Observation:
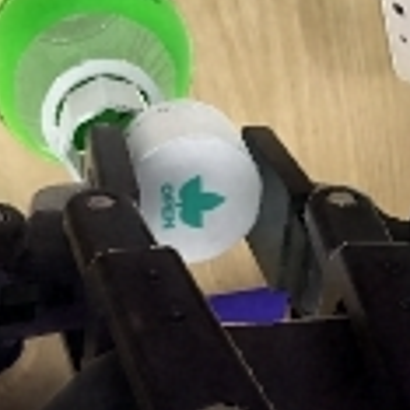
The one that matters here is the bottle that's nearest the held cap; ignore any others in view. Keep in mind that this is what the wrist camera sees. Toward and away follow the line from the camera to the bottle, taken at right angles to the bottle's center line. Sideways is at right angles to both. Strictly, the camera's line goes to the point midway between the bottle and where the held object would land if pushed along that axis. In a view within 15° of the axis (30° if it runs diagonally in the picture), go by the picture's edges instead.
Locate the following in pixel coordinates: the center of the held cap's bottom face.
(177, 160)
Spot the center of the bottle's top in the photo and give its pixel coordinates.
(112, 150)
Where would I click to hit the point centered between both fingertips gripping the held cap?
(177, 164)
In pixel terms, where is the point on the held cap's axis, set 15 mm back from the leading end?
(188, 190)
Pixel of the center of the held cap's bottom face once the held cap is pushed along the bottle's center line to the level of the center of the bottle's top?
(170, 143)
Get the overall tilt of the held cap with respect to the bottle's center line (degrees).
3.6
